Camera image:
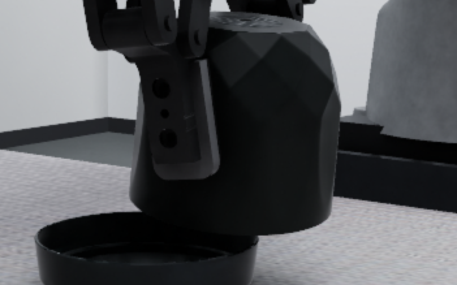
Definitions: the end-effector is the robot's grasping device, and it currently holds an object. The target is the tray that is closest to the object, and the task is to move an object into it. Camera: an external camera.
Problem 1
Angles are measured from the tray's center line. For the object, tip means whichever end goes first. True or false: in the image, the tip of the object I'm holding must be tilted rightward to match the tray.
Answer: True
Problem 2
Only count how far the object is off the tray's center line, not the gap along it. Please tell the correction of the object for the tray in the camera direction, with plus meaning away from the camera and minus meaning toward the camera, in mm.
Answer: -6.2 mm
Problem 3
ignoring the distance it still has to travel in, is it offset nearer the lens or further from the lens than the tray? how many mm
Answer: further from the lens, 6.2 mm
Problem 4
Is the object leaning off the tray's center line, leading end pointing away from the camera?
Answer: Yes
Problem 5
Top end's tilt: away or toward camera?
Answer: toward
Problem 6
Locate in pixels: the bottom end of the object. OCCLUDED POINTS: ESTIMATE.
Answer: (230, 199)
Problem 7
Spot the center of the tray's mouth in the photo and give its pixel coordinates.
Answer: (147, 235)
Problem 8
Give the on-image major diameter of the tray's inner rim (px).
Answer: 216
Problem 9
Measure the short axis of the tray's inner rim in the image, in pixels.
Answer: 51
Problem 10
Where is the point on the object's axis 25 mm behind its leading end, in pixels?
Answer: (235, 134)
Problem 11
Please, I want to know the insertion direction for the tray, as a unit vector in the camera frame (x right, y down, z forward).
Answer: [-0.01, 0.98, 0.22]
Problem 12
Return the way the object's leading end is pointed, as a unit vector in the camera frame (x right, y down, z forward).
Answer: [-0.07, 0.94, 0.33]
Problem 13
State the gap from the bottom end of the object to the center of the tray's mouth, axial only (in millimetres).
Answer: 12.2
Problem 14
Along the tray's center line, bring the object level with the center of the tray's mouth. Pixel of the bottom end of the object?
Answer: (229, 232)
